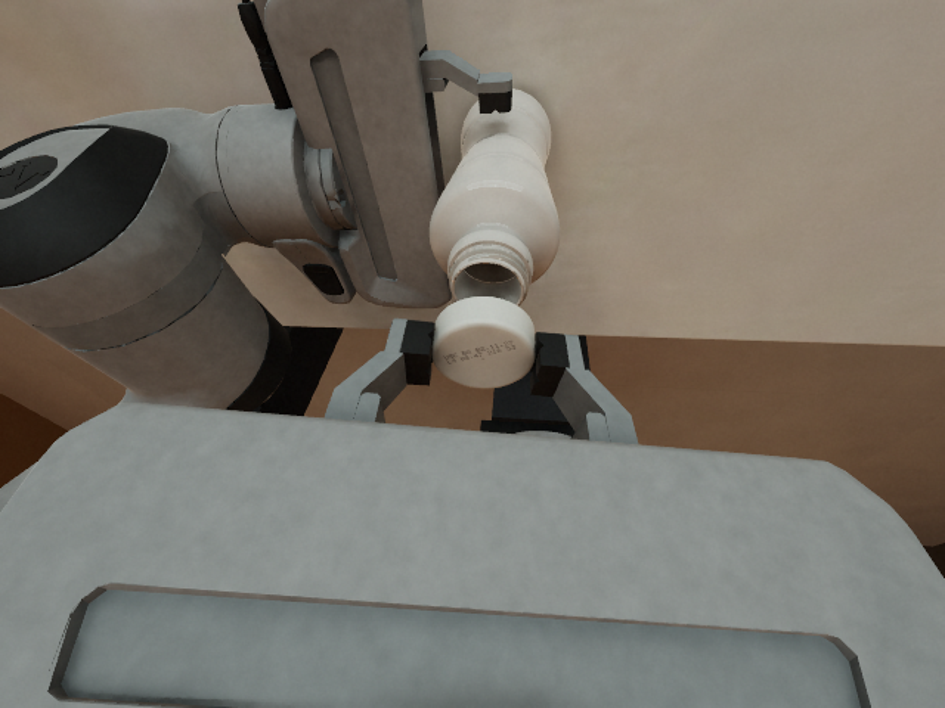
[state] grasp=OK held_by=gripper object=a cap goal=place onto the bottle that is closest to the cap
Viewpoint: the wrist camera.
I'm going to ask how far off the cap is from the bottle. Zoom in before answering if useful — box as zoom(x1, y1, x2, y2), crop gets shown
zoom(380, 140, 610, 370)
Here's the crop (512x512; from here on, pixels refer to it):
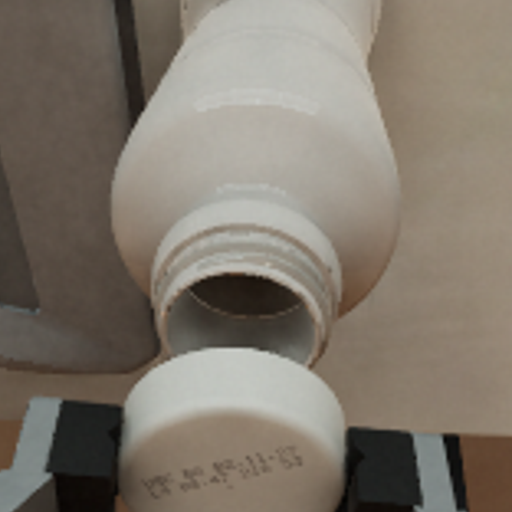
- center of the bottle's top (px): [239, 337]
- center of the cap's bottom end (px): [232, 432]
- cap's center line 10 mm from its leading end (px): [230, 475]
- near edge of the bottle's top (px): [248, 267]
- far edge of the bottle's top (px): [232, 396]
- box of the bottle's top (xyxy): [158, 267, 323, 397]
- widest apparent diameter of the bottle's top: 166 px
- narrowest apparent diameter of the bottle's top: 128 px
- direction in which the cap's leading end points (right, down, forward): [0.05, -0.75, 0.66]
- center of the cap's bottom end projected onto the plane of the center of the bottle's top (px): [245, 322]
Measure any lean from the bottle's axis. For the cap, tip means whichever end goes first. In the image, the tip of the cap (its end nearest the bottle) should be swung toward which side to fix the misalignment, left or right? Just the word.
right
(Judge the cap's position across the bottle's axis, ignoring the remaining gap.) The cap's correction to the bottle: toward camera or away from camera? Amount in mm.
Away from camera, 3.8 mm.
